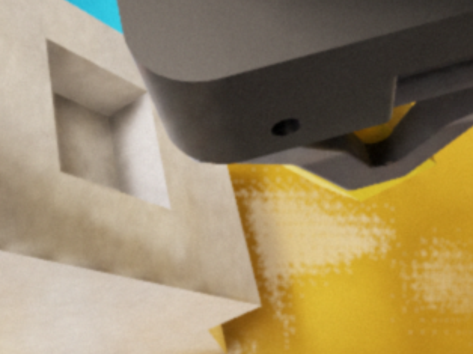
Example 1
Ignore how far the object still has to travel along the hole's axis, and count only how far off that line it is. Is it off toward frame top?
No

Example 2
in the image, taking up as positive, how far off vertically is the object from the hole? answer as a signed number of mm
-22 mm

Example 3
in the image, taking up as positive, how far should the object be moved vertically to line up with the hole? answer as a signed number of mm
+22 mm

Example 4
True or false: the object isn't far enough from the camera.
False

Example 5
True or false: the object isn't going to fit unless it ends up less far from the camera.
True
